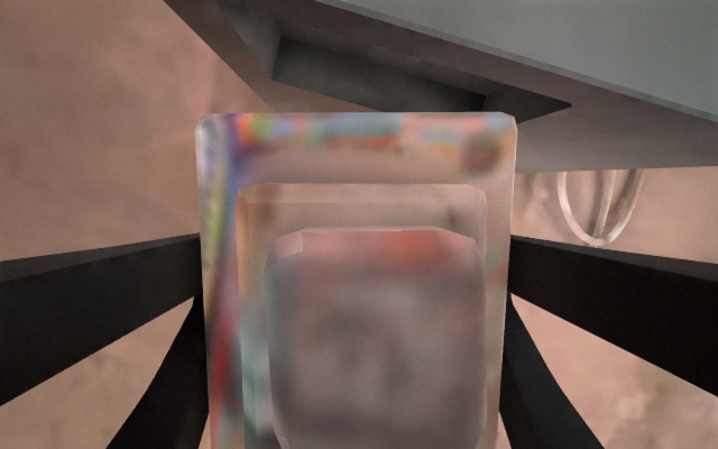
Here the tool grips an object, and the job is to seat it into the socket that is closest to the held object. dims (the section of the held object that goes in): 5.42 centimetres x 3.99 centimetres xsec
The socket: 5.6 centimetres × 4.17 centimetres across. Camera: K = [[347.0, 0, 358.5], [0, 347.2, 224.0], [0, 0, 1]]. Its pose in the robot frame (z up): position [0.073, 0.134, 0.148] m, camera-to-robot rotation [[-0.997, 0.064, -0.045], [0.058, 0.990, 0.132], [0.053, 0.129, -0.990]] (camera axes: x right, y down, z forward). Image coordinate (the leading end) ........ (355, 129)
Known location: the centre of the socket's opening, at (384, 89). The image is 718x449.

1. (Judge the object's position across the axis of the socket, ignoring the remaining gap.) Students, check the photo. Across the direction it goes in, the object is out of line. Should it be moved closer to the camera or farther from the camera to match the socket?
Closer

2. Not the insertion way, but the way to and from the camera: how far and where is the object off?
4.1 mm too far from the camera

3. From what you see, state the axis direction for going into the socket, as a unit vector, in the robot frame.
[-0.31, -0.95, 0.00]

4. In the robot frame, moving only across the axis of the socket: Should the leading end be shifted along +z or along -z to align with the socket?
+z

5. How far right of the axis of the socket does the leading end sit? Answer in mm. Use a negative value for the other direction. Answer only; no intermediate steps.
-4.0

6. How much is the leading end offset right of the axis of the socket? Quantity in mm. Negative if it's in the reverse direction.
-4.0

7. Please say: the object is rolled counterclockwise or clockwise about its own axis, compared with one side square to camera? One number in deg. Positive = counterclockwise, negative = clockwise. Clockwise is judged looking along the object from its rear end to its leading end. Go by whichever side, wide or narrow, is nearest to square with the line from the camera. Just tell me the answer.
-2

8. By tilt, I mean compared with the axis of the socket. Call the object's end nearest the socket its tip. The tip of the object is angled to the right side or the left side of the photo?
It is angled to the left side.

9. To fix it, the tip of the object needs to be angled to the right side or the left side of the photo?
It needs to be angled to the right side.

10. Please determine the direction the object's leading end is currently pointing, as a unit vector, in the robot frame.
[-0.04, -1.00, -0.01]

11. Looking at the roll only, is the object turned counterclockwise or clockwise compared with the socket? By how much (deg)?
1° counterclockwise

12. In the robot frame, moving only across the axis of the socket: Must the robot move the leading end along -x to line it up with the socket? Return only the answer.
yes
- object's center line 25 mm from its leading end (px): (357, 241)
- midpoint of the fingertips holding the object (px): (354, 253)
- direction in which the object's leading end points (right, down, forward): [-0.02, -0.99, -0.12]
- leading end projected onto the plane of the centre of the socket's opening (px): (365, 89)
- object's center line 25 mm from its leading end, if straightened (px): (327, 237)
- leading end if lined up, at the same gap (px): (374, 131)
